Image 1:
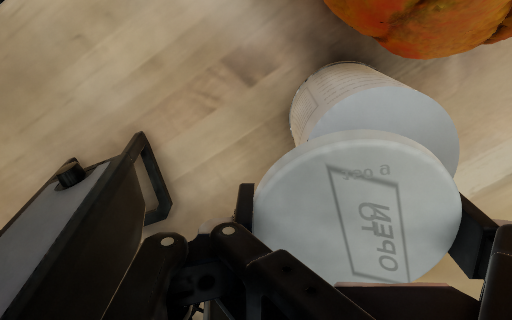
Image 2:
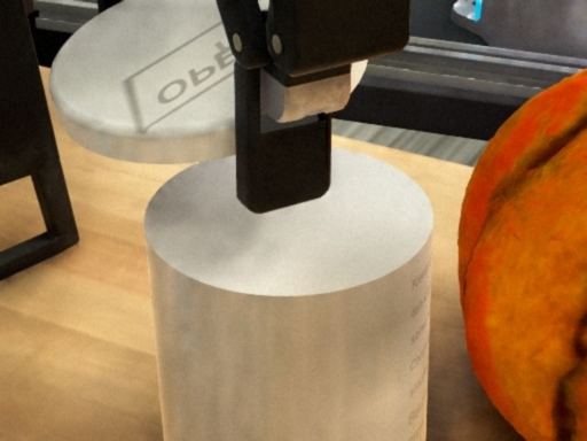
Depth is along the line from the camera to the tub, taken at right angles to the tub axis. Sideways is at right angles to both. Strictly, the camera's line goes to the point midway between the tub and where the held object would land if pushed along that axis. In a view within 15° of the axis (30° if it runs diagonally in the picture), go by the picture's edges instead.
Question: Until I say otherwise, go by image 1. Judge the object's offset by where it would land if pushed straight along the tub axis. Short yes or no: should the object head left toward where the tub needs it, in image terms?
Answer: No
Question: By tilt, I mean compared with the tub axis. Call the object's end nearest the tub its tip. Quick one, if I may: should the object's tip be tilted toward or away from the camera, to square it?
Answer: Away
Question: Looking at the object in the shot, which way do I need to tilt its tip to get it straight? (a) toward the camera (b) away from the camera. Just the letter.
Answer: b
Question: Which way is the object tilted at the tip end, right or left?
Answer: Right
